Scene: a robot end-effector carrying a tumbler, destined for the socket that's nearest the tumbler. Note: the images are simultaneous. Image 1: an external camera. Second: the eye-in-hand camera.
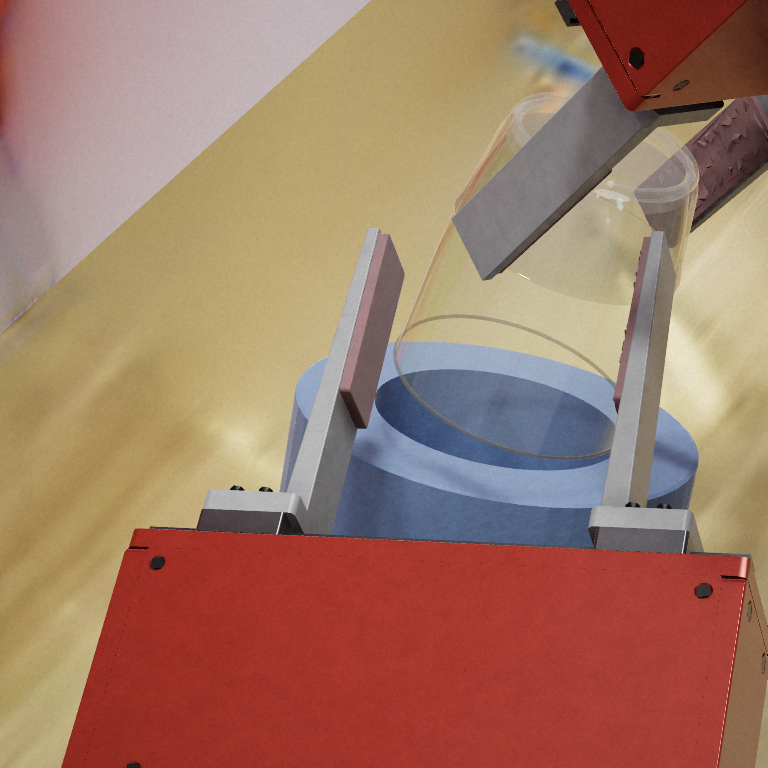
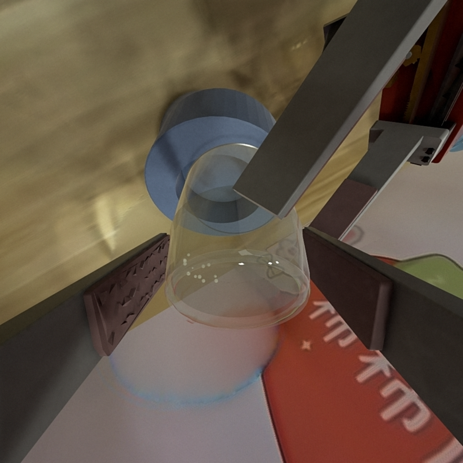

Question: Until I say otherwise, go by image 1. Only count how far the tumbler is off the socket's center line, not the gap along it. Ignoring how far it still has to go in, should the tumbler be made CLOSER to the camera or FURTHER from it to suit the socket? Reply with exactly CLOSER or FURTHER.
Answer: FURTHER
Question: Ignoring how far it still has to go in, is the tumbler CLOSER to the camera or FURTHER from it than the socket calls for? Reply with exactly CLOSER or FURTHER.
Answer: CLOSER
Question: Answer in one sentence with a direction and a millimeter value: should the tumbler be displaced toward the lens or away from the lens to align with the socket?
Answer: It should be displaced 19.9 mm away from the lens.
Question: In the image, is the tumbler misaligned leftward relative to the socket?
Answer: No
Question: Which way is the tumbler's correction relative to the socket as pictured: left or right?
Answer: Left
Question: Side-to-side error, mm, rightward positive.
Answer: 2.4 mm
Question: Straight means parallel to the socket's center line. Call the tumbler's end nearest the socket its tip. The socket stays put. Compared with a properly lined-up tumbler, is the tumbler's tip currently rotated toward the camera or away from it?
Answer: The tip is rotated 9° away from the camera.
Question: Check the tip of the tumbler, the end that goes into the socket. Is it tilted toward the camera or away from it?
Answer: Away from it
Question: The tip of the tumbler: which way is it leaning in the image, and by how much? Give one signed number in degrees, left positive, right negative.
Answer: 9°
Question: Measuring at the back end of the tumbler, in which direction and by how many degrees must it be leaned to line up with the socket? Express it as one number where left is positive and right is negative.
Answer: +9°
